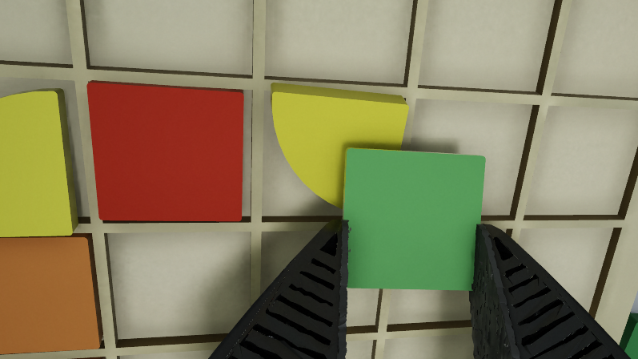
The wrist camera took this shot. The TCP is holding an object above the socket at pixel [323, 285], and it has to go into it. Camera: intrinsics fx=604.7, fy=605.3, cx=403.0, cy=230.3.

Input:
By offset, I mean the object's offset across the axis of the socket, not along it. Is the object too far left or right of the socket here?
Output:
right
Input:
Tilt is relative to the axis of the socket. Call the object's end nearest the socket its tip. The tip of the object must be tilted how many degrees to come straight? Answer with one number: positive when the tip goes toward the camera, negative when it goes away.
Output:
+18°
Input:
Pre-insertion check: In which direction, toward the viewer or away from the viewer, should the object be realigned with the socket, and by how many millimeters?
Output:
Away from the viewer, 15.1 mm
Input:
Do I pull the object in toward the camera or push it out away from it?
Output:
Push it out away from the camera, 15.1 mm.
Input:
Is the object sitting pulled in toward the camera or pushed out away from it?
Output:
Pulled in toward the camera, 15.1 mm.
